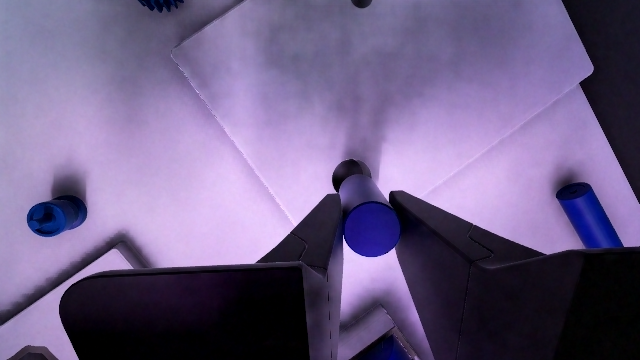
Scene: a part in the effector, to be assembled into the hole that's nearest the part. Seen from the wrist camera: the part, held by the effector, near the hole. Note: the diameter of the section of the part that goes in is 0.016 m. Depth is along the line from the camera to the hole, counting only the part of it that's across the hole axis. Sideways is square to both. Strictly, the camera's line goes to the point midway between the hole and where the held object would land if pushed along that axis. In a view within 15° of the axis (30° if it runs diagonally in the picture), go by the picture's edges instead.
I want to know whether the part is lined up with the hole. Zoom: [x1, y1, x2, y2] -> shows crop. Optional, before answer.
[280, 100, 440, 260]
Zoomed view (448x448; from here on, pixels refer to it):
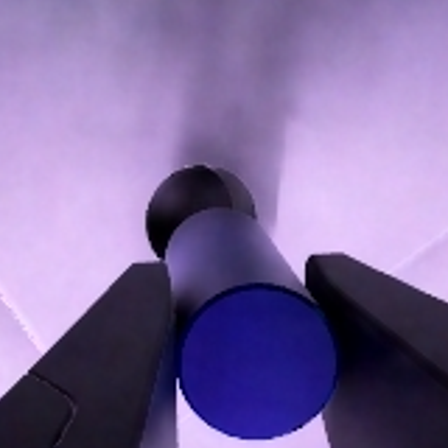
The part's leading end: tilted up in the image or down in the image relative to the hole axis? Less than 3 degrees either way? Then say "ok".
Up
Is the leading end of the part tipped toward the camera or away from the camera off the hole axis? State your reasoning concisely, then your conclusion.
Leading end at (219, 260)
30 mm back along its center line: (239, 312)
If it were straight, that would be at (282, 300)
The difference has a component of 30.4 px toward the camera
At about 8.17 px/mm, that's 30.4 / 8.17 = 3.7 mm
Its back end leans asin(3.7 / 30) = 7° that way, so its leading end points away from the camera
Answer: Away
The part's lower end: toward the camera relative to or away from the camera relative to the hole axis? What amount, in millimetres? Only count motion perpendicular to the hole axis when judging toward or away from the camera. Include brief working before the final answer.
Leading end at (219, 260), hole at (201, 221)
Gap along the axis ≈ 3.6 mm
Pushed straight in, it lands at (213, 256)
Its miss has a component of 27.7 px away from the camera
Scale that way ≈ 6.43 px/mm
Offset = 27.7 / 6.43 = 4.3 mm
Answer: Away, 4.3 mm
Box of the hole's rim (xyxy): [146, 165, 255, 276]
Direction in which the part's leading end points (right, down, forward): [0.03, -0.16, 0.99]
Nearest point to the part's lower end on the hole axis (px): (207, 224)
